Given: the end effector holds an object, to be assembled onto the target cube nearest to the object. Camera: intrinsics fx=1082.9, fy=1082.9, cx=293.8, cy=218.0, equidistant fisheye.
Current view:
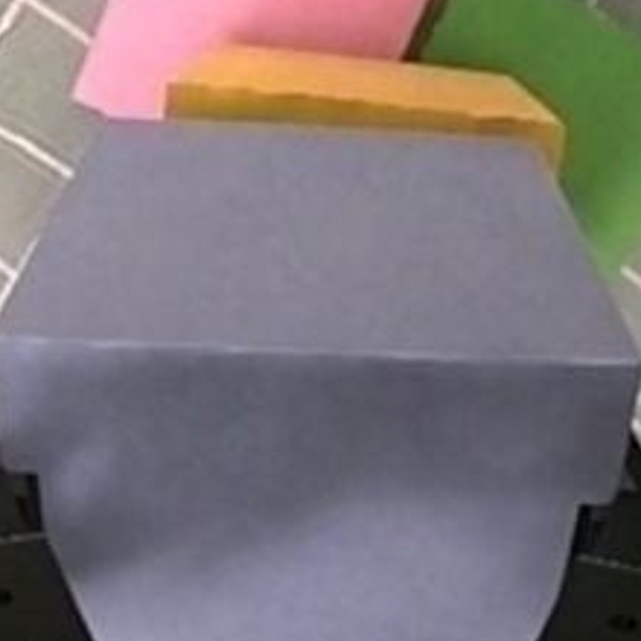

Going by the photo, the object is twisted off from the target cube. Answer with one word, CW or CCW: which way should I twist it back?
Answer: CW

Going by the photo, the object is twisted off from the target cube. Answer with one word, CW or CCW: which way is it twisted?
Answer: CCW

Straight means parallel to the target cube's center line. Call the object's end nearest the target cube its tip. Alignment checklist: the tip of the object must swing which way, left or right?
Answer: right

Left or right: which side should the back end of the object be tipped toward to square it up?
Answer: Left

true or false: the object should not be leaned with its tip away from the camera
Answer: false

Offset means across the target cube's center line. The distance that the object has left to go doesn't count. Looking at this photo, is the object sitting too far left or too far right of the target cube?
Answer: It's sitting too far left.
